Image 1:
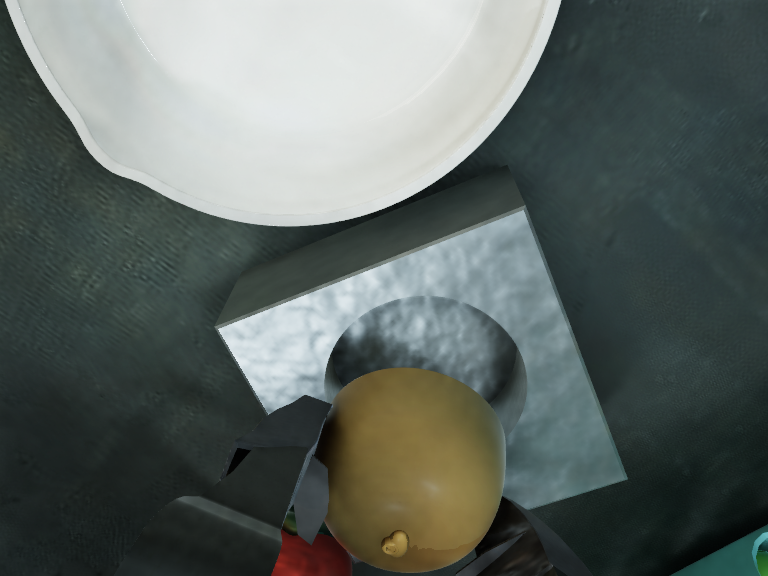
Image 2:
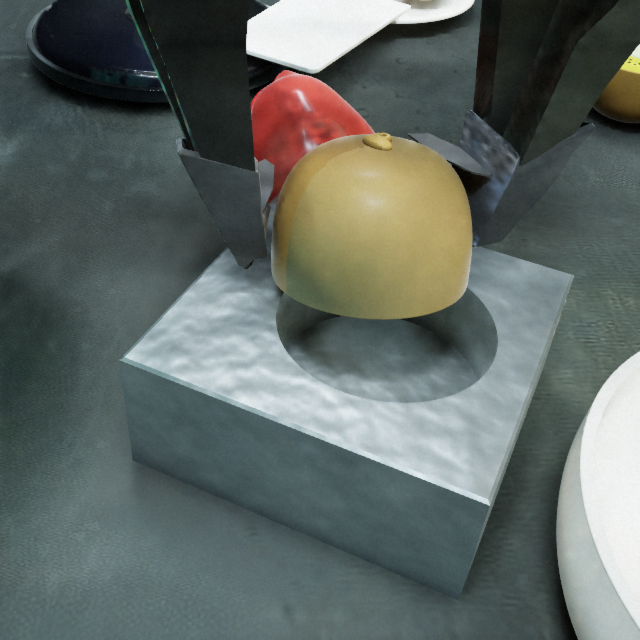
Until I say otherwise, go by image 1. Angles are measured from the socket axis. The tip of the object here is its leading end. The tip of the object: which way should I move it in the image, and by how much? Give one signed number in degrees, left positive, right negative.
6°
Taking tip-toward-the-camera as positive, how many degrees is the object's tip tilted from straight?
10 degrees
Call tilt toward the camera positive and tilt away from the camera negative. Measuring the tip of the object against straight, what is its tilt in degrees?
+10°
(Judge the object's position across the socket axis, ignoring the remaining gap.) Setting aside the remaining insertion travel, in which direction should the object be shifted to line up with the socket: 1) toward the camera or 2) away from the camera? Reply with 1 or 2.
1
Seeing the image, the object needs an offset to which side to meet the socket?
The right
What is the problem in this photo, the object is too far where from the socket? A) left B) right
A
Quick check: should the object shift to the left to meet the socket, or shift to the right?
It should shift to the right.
